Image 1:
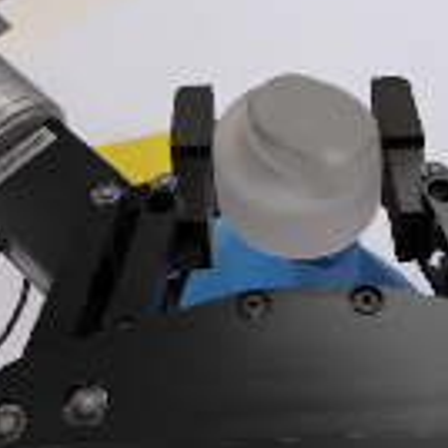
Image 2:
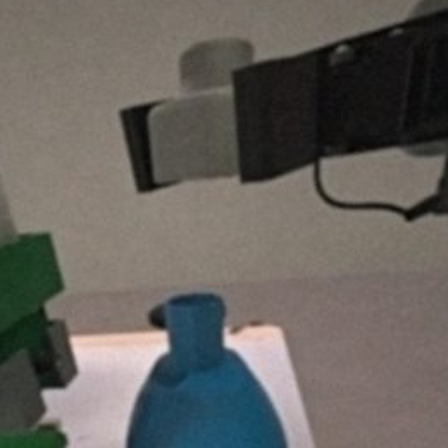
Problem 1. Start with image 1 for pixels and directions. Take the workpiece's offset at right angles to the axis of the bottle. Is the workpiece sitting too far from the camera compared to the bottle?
No

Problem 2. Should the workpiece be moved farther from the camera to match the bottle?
Yes

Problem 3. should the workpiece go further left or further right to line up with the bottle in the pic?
further right
